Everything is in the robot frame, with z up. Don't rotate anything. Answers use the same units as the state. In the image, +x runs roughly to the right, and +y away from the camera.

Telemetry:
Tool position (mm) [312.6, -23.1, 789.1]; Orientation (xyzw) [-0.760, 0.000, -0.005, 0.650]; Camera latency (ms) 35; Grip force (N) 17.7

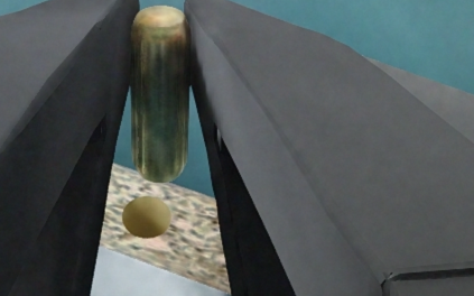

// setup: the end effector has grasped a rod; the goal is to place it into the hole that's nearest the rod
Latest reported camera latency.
35 ms

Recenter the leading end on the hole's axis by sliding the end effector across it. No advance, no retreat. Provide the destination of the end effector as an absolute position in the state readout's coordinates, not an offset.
[310.9, -18.2, 789.1]
